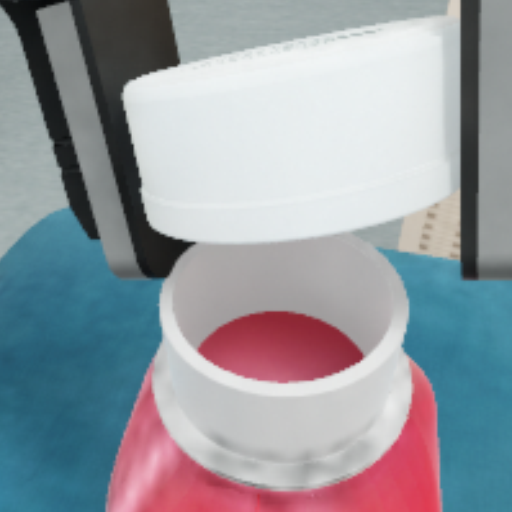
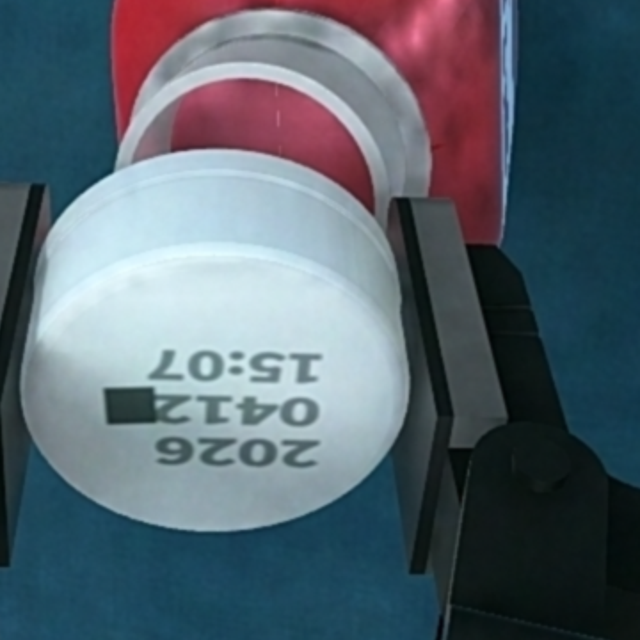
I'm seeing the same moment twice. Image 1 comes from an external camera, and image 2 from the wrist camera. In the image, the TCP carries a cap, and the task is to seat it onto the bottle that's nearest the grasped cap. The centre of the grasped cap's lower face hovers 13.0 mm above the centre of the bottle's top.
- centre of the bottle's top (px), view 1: (280, 294)
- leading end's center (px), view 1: (299, 187)
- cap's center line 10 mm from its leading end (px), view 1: (289, 109)
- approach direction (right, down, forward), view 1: [0.09, 0.70, 0.71]
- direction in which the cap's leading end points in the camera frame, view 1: [0.19, 0.90, 0.39]
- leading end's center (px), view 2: (217, 296)
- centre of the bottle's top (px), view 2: (249, 201)
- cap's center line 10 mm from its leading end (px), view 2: (216, 359)
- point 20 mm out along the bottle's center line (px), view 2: (209, 260)
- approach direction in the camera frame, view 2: [0.18, -0.25, 0.95]
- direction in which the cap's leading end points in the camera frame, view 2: [-0.04, -0.55, 0.84]
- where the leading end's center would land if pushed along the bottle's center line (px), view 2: (242, 255)
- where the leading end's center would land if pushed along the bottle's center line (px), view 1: (295, 262)
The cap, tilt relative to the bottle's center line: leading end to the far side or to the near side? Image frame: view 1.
near side
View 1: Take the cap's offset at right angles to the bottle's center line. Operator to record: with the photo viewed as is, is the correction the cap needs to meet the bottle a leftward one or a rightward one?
Leftward
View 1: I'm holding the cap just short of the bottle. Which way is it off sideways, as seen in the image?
Right.
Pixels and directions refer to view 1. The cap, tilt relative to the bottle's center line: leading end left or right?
right
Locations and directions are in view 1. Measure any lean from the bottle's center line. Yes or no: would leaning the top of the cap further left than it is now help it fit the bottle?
no
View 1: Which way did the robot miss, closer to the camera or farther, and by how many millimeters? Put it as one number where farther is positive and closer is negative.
+6.7 mm
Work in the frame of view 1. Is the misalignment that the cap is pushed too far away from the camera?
Yes
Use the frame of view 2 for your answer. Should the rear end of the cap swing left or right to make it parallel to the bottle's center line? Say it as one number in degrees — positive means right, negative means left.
-11.9
